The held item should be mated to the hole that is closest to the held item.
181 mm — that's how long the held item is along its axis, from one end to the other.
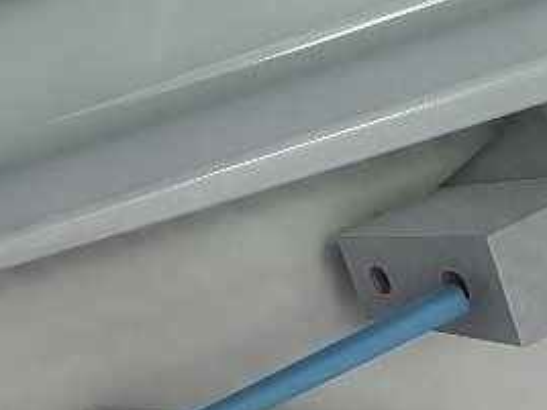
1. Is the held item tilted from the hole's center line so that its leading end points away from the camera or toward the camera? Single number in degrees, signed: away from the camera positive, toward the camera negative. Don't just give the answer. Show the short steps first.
Leading end at (458, 298)
50 mm back along its center line: (271, 390)
If it were straight, that would be at (271, 388)
The difference has a component of 0.4 px away from the camera
At about 1.41 px/mm, that's 0.4 / 1.41 = 0.3 mm
Its back end leans asin(0.3 / 50) = 0° that way
=> 0

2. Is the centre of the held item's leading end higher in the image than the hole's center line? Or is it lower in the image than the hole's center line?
lower

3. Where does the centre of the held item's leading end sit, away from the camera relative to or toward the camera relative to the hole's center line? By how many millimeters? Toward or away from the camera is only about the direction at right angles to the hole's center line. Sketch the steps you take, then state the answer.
Leading end at (458, 298), hole at (454, 286)
Gap along the axis ≈ 4.6 mm
Pushed straight in, it lands at (475, 289)
Its miss has a component of 16.7 px toward the camera
Scale that way ≈ 2.55 px/mm
Offset = 16.7 / 2.55 = 6.5 mm
=> toward, 6.5 mm

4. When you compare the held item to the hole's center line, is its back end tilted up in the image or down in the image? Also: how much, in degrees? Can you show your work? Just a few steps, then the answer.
Leading end at (458, 298)
50 mm back along its center line: (271, 390)
If it were straight, that would be at (271, 388)
The difference has a component of 2.2 px down in the image
At about 4.34 px/mm, that's 2.2 / 4.34 = 0.5 mm
Its back end leans asin(0.5 / 50) = 1° that way, so its leading end points up in the image
=> down, 1 degree
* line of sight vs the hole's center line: 58 degrees
